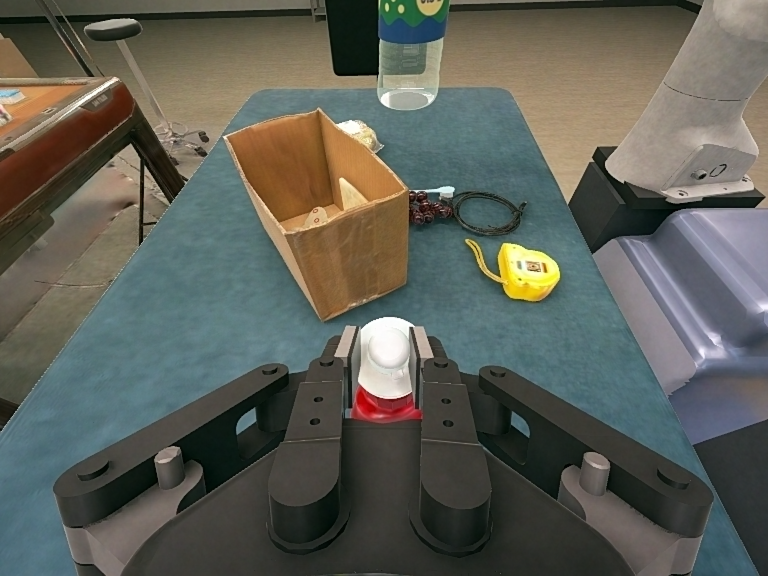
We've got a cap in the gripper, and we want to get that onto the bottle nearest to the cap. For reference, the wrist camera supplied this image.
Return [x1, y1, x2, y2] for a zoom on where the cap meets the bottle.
[290, 290, 460, 460]
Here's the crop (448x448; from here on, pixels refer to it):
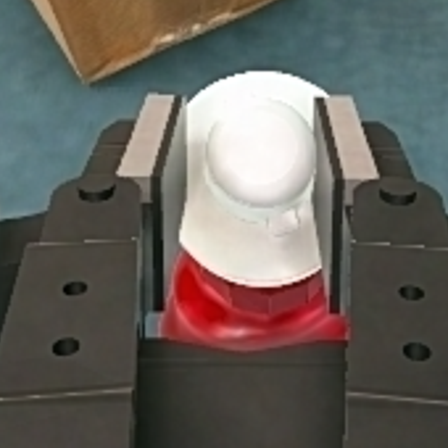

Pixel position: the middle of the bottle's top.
(265, 221)

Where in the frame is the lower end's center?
(263, 184)

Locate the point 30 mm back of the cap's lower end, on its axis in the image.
(261, 154)

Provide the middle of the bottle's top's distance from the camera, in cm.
21.2 cm

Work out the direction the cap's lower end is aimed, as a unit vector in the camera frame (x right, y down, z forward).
[0.03, 0.39, 0.92]

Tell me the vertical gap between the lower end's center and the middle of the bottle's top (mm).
28.0 mm

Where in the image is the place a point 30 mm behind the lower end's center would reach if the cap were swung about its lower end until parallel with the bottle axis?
(261, 111)

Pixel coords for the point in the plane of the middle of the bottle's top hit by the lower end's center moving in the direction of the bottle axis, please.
(264, 237)

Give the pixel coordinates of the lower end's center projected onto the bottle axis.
(264, 167)

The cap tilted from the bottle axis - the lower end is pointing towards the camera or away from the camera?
Away

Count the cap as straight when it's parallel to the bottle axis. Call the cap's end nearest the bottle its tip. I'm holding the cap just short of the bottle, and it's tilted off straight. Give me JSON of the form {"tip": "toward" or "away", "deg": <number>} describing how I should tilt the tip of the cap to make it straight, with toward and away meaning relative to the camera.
{"tip": "toward", "deg": 16}

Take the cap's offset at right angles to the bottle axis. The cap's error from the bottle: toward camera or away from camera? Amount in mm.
Toward camera, 4.0 mm.

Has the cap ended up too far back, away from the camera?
No

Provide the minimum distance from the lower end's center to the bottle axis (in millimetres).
4.0 mm
